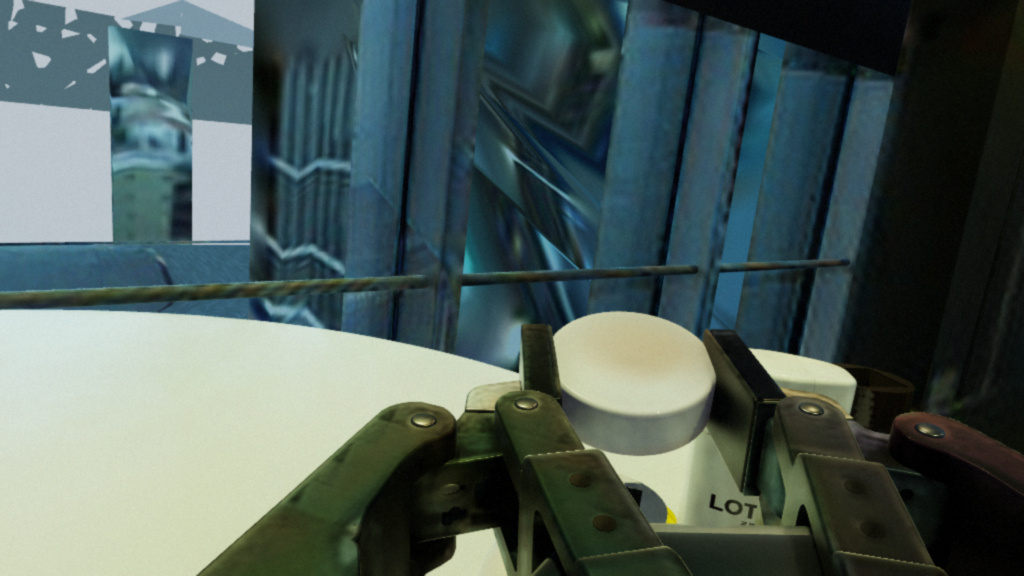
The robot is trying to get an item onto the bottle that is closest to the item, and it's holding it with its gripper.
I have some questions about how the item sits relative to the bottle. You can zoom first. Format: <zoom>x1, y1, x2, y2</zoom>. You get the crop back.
<zoom>440, 256, 760, 576</zoom>
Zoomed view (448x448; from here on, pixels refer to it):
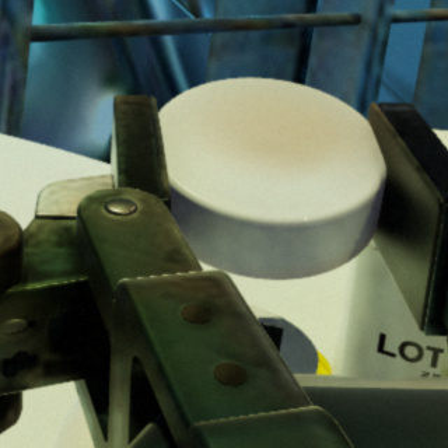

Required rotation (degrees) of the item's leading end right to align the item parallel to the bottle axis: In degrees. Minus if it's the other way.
-0.7

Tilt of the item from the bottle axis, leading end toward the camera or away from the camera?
away

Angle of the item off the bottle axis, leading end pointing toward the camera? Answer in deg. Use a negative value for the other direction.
-20.9

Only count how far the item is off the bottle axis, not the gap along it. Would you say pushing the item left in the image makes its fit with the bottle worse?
No

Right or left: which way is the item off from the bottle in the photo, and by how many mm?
Right, 3 mm
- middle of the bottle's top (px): (220, 340)
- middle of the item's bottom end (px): (259, 197)
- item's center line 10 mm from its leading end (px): (265, 152)
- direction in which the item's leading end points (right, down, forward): [-0.01, 0.85, 0.53]
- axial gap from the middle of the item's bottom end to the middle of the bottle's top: 28 mm
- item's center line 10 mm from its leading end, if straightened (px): (267, 142)
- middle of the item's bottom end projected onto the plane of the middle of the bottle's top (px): (240, 343)
